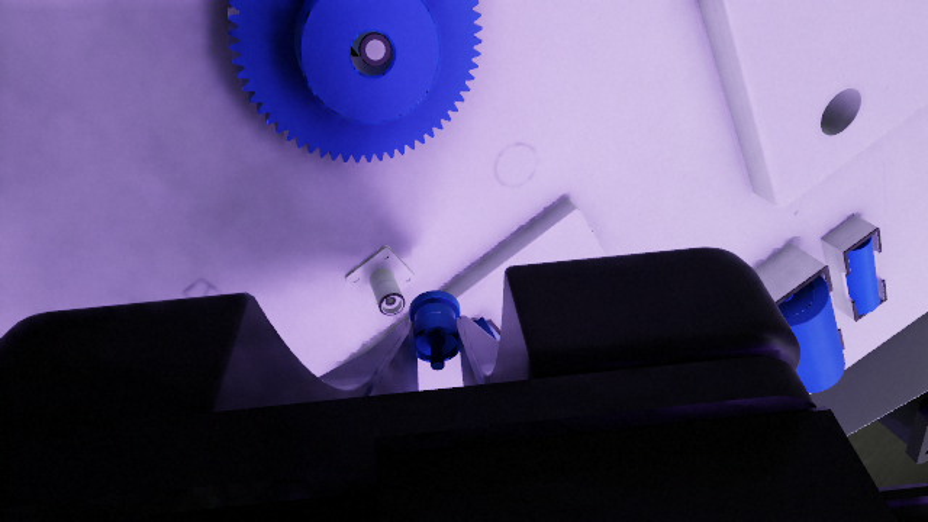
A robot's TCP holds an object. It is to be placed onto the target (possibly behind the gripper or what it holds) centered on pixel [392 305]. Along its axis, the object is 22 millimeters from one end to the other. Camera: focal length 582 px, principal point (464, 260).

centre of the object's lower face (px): (434, 308)
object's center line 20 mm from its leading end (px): (437, 359)
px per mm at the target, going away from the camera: 2.5
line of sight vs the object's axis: 42°
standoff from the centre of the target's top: 13 mm
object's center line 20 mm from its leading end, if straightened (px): (456, 352)
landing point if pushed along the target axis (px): (421, 283)

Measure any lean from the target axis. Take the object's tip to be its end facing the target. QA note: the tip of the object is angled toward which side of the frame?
Right

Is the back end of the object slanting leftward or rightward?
It slants leftward.

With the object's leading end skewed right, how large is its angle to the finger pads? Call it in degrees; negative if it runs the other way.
0

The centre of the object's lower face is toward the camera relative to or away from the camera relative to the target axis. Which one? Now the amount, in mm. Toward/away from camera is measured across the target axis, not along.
toward, 3 mm

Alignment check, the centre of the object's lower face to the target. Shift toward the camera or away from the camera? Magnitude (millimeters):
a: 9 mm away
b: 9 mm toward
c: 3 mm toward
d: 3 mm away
d
